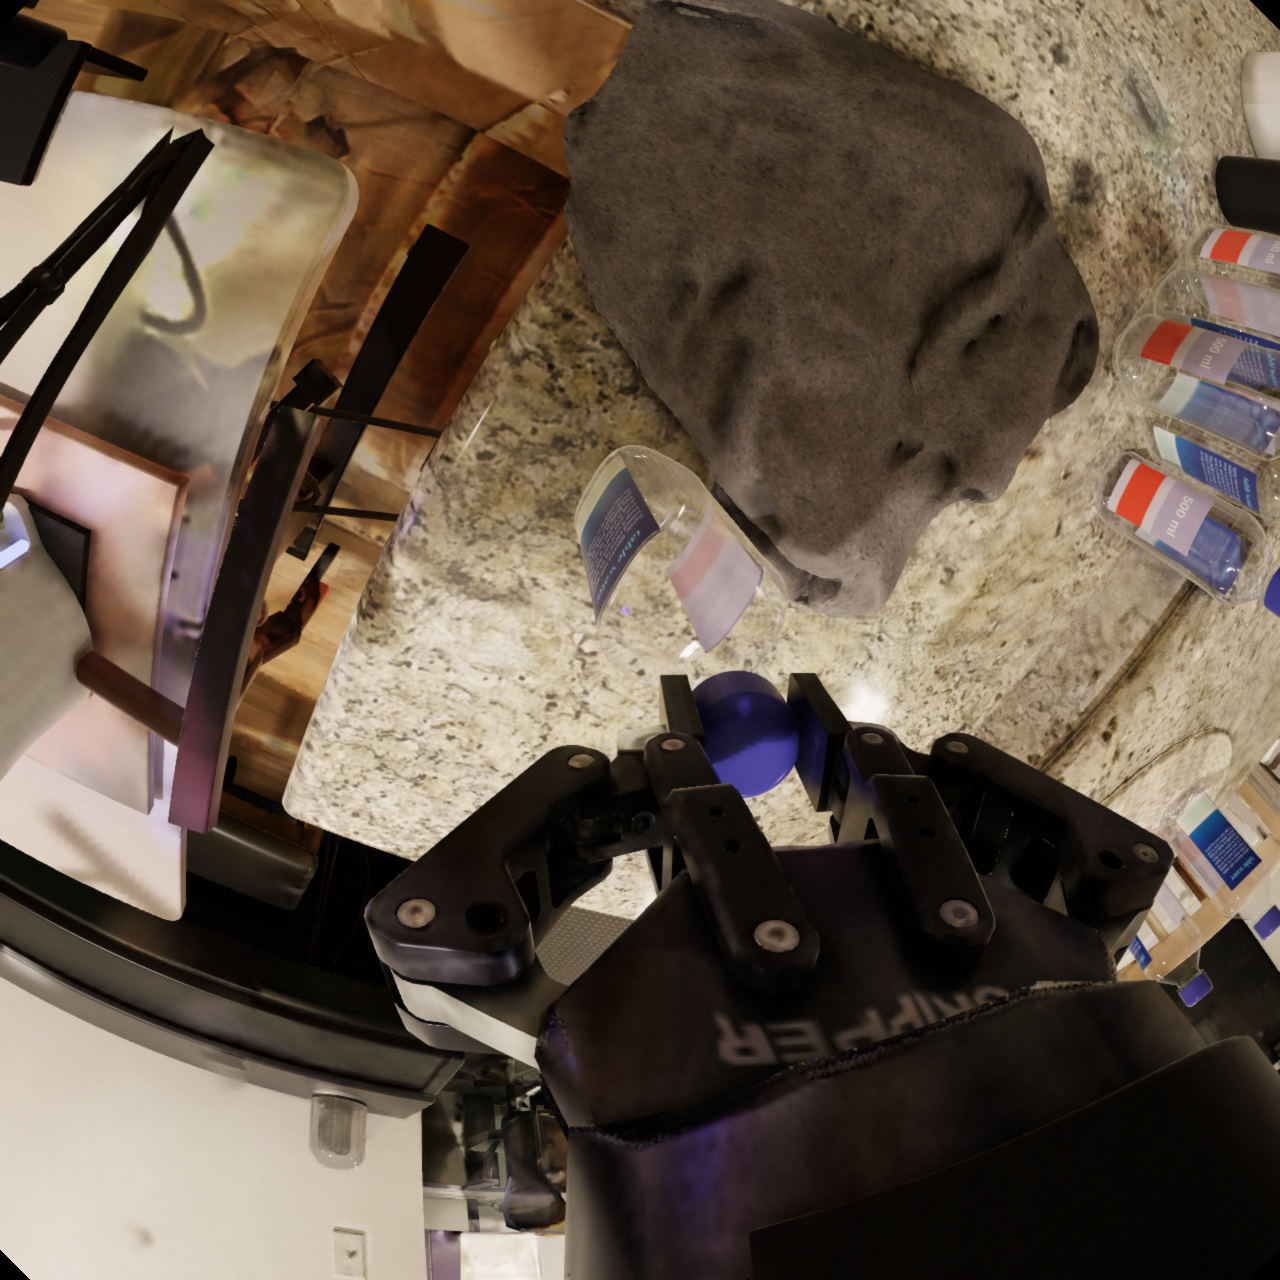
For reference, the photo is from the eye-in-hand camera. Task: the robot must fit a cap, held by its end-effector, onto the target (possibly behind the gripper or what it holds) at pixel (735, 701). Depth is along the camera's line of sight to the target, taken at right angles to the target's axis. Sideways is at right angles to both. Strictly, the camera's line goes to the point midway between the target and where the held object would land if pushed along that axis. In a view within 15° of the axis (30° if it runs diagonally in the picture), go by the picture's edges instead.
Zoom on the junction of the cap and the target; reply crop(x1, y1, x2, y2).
crop(630, 600, 820, 790)
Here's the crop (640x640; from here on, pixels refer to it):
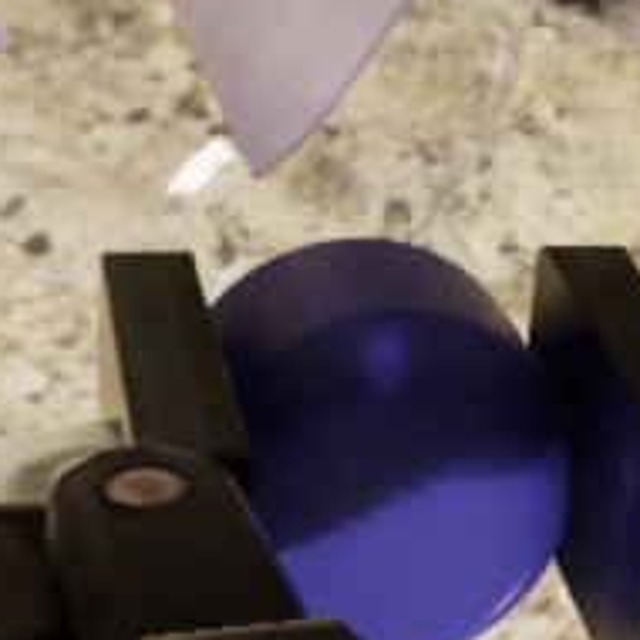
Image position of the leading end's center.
(347, 411)
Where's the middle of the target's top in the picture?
(356, 342)
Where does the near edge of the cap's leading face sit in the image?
(274, 255)
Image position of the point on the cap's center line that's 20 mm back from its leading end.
(395, 515)
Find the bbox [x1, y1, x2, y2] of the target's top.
[214, 223, 491, 453]
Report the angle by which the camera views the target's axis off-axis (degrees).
42°
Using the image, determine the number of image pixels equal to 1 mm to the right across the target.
11.5
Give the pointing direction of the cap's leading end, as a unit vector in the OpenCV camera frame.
[-0.04, -0.27, 0.96]
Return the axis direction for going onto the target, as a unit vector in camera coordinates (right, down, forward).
[-0.16, -0.53, 0.83]
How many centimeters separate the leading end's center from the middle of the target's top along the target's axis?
0.76 cm
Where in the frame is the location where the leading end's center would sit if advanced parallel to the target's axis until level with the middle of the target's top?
(322, 356)
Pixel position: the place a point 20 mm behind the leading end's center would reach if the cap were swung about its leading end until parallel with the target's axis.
(419, 575)
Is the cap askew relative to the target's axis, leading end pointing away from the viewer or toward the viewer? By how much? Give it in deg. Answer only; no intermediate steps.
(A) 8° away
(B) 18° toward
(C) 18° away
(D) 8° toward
C
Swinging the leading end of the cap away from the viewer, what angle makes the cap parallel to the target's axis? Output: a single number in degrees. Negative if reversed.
-18
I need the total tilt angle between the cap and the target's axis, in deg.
18°
